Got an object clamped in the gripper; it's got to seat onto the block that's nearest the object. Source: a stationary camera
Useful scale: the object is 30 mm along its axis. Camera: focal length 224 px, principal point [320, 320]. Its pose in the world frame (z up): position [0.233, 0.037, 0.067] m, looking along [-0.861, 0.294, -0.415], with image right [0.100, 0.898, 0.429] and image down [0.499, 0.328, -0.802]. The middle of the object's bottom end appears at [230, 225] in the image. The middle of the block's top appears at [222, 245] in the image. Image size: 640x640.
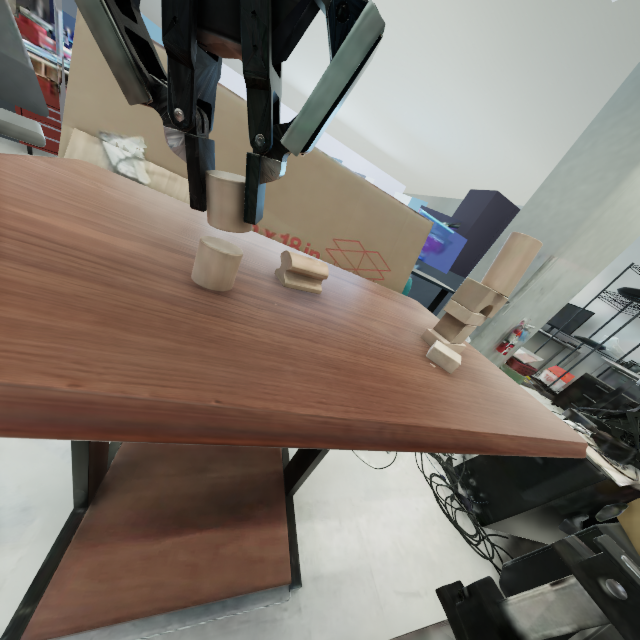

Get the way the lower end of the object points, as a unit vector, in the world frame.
[-0.13, 0.21, -0.97]
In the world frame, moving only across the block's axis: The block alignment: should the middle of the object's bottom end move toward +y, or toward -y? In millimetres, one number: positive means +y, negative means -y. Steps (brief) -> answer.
Move to the right ≈ -1.5 mm, along [-0.18, 0.98, 0.00]
Move away from the viewer ≈ -5.1 mm, along [-0.98, -0.18, 0.00]
y: -1.5 × 0.98 + -5.1 × -0.18 = -0.6 mm
Answer: -0.6
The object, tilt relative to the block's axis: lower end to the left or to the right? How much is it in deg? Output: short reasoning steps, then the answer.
Lower end at [230, 225]
30 mm back along its center line: [231, 176]
If it were straight, that would be at [242, 179]
The difference has a component of 12.5 px to the left
At about 1.83 px/mm, that's 12.5 / 1.83 = 6.8 mm
Its tail end leans asin(6.8 / 30) = 13° that way, so its lower end points to the right
Answer: right, 13 deg
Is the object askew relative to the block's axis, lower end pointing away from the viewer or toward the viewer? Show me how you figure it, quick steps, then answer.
If it were straight, the object would be seen about 78° from end-on
It's seen about 73° from end-on
Its tail end leans 78 - 73 = 5° toward the viewer, so its lower end points away from the viewer
Answer: away
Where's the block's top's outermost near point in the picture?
[221, 251]
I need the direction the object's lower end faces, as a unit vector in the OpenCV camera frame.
[-0.24, 0.78, 0.58]
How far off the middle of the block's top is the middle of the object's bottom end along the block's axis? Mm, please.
13.5 mm
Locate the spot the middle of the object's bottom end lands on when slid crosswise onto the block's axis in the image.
[227, 226]
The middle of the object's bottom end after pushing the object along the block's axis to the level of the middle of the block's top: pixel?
[225, 243]
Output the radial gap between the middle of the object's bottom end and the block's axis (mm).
5.3 mm
